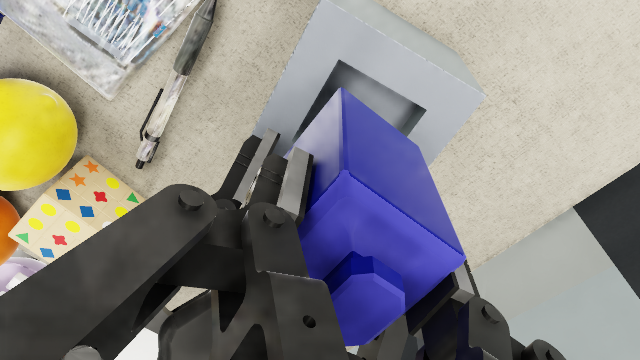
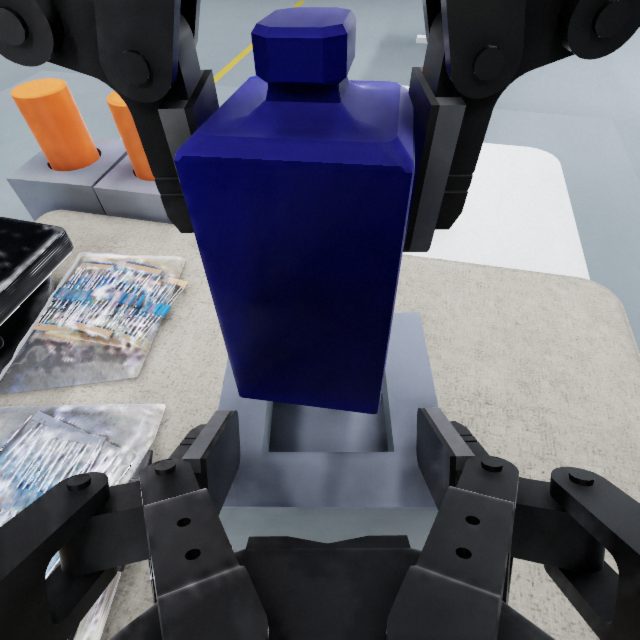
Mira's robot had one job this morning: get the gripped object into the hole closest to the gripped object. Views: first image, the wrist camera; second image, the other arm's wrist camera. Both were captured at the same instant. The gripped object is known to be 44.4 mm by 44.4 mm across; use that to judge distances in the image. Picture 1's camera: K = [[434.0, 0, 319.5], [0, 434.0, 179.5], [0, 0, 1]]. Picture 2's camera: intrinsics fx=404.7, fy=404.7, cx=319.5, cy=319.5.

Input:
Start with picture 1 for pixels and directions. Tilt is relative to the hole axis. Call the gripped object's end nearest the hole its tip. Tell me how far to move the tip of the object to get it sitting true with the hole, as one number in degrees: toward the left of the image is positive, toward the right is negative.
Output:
-2°
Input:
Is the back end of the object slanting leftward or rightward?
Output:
It slants rightward.
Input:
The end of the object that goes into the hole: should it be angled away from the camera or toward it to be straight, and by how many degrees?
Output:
Toward the camera, 4°
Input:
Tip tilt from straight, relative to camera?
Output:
4° away from the camera.
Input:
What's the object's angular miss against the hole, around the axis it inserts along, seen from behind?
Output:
9 degrees clockwise
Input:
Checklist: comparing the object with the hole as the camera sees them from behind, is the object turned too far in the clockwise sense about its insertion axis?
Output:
Yes
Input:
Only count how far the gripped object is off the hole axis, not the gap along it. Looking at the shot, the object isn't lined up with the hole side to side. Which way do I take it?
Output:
Right
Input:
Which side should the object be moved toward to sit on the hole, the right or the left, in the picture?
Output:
right
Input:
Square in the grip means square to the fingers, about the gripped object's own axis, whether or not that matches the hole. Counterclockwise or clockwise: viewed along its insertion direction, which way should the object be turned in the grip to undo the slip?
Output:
It should be turned counterclockwise in the grip.
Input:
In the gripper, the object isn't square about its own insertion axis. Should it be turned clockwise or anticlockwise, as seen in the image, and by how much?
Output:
anticlockwise, 10°
